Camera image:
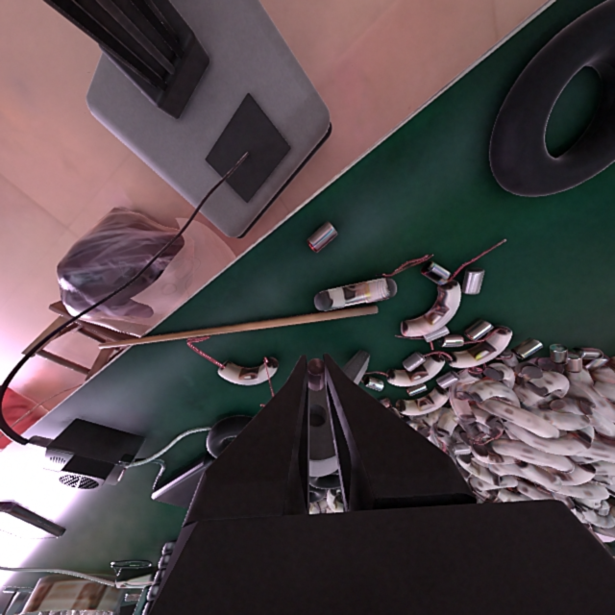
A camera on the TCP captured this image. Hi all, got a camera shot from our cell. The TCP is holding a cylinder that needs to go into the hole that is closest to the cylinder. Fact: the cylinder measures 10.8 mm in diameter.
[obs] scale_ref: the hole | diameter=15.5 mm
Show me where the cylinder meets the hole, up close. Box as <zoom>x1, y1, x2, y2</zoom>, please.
<zoom>280, 350, 380, 450</zoom>
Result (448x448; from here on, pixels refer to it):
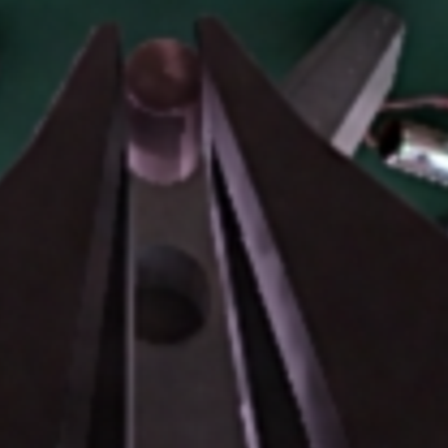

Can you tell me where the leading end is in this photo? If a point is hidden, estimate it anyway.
[162, 147]

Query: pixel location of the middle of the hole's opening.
[160, 292]

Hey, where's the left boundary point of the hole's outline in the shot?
[108, 288]

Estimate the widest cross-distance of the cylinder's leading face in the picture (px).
77 px

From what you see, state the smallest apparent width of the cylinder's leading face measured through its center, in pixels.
72 px

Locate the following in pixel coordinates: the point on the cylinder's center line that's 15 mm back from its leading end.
[164, 88]

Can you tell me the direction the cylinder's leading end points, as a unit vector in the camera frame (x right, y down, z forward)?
[0.00, 0.77, 0.64]

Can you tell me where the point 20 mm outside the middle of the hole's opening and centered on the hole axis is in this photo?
[164, 207]

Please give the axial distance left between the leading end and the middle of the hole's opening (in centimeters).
2.62 cm

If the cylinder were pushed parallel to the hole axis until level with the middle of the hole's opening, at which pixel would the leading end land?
[157, 260]

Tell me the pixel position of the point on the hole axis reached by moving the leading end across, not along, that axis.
[165, 178]

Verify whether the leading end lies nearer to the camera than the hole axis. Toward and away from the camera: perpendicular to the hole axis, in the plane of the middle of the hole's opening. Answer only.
No

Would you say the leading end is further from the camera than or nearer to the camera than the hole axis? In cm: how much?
Further, 0.51 cm

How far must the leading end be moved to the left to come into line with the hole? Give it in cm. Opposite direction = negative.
-0.06

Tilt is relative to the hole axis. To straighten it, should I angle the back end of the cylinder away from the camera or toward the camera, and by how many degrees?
Away from the camera, 10 degrees

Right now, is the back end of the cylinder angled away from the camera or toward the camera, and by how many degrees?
Toward the camera, 10 degrees
